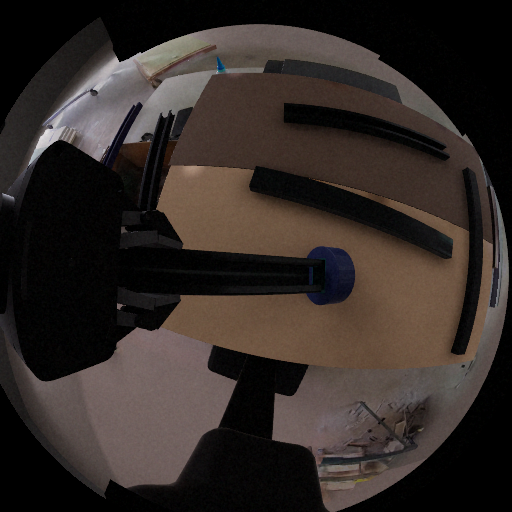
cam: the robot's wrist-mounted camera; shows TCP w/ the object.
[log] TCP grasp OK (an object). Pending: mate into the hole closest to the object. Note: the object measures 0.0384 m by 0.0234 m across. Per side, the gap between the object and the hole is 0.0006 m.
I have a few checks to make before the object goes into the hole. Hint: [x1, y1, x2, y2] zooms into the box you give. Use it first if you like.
[170, 170, 370, 370]
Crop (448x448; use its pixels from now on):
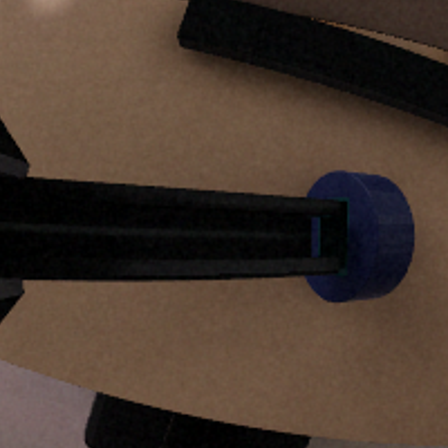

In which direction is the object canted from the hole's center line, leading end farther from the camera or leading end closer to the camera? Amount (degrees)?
farther, 4°

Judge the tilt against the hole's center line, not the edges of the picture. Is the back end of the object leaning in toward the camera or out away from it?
toward

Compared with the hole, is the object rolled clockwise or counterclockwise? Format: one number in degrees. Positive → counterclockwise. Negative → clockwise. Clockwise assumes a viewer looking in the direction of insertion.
2

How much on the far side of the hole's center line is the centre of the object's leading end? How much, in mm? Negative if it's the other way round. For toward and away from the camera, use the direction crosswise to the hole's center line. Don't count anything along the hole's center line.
-7.6

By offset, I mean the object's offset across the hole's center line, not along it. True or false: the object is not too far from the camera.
True

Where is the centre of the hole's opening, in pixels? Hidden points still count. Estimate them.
[332, 236]

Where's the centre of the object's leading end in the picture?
[324, 237]

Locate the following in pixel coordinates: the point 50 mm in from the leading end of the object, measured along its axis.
[245, 236]

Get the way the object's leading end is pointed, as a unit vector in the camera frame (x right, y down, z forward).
[0.91, 0.06, 0.42]

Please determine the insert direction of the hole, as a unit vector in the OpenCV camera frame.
[0.94, 0.06, 0.35]

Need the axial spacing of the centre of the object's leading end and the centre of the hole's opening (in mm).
11.9 mm

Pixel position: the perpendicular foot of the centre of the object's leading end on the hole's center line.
[316, 236]

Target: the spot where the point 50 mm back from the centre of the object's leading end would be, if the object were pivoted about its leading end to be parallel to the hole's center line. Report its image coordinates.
[241, 236]
